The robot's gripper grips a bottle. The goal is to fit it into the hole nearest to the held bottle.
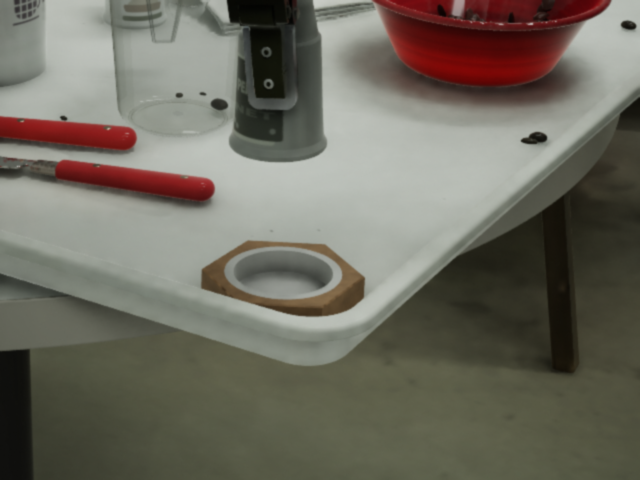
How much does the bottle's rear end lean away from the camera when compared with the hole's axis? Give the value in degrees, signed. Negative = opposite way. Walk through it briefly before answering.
If it were straight, the bottle would be seen about 68° from end-on
It's seen about 69° from end-on
Its rear end leans 69 - 68 = 1° away from the camera, so its bottom points toward the camera
=> 1
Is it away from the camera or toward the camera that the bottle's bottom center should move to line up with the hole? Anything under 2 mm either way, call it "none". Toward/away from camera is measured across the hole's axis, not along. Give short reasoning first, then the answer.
Bottom at [277, 144], hole at [283, 272]
Gap along the axis ≈ 55.7 mm
Pushed straight in, it lands at [274, 253]
Its miss has a component of 17.9 px away from the camera
Scale that way ≈ 0.95 px/mm
Offset = 17.9 / 0.95 = 18.8 mm
=> Toward
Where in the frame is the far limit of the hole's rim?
[284, 250]
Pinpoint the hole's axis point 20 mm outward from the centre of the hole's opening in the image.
[284, 233]
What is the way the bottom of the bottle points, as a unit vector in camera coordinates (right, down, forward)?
[-0.03, 0.91, 0.41]
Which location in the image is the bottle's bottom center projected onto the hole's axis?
[287, 161]
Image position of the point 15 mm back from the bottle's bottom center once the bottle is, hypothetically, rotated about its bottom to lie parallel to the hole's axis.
[278, 114]
